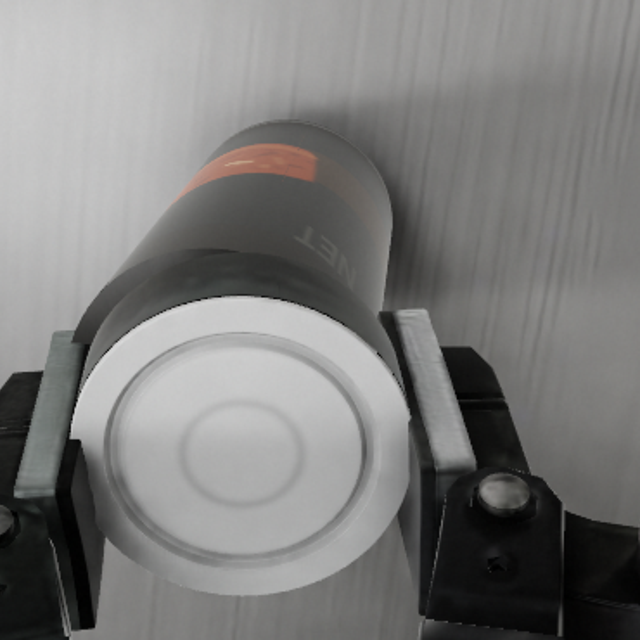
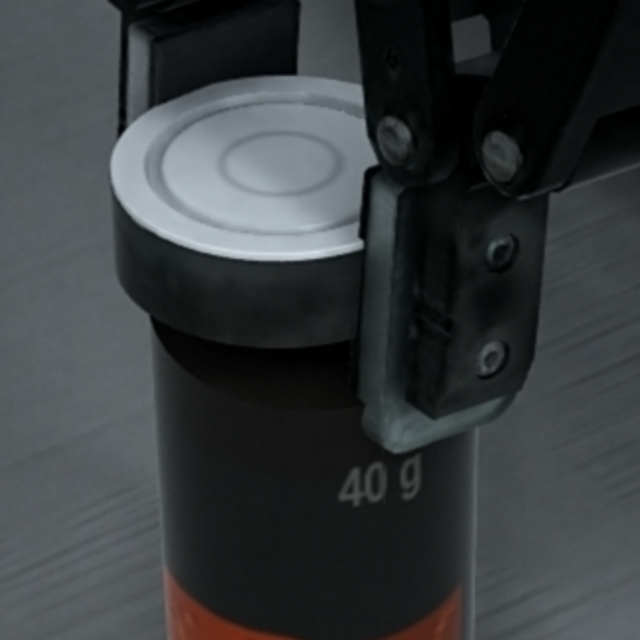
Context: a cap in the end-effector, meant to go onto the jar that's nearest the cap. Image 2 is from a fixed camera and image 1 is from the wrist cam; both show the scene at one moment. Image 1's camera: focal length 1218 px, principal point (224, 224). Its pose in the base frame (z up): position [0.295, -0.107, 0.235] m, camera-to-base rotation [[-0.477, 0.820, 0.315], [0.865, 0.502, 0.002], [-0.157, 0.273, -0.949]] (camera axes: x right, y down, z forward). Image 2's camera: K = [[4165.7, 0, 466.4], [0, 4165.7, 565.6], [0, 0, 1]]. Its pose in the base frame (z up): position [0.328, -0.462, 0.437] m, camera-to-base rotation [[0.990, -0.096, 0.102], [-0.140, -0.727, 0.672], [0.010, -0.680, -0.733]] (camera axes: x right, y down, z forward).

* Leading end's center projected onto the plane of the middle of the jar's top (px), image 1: (245, 387)
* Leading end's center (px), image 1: (241, 399)
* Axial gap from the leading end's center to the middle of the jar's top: 3.8 mm

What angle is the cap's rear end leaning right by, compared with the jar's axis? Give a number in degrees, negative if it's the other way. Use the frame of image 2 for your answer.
1
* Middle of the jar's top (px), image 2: (313, 290)

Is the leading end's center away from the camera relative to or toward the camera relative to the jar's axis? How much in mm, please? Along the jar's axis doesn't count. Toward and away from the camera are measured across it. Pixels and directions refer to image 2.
Away, 2.5 mm
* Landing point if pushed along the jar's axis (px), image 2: (283, 276)
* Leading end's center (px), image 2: (282, 253)
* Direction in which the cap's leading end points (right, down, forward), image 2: [-0.01, 0.80, 0.60]
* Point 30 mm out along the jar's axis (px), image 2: (309, 101)
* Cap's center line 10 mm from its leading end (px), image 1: (241, 442)
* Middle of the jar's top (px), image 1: (214, 397)
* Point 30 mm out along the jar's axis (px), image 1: (168, 510)

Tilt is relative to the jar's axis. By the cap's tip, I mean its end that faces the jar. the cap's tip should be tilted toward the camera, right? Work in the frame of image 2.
no
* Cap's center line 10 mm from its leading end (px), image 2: (281, 183)

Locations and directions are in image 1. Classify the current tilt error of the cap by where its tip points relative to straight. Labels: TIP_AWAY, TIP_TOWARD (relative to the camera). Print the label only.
TIP_TOWARD

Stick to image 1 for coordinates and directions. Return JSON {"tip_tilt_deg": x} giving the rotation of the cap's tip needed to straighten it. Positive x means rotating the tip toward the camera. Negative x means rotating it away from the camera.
{"tip_tilt_deg": -3}

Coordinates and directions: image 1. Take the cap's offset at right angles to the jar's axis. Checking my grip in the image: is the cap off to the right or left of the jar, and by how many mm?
Right, 3.4 mm

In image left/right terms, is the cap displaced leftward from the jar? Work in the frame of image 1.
No
